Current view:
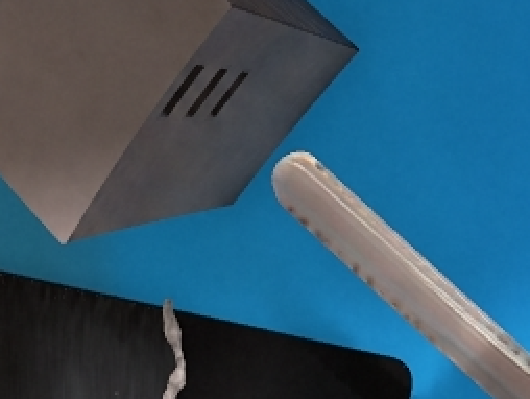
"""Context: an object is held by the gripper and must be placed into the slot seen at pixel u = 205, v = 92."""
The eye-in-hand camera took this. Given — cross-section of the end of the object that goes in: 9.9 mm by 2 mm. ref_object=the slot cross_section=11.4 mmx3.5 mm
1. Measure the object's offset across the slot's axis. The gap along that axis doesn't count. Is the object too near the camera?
Yes
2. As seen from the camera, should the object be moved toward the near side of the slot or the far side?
far
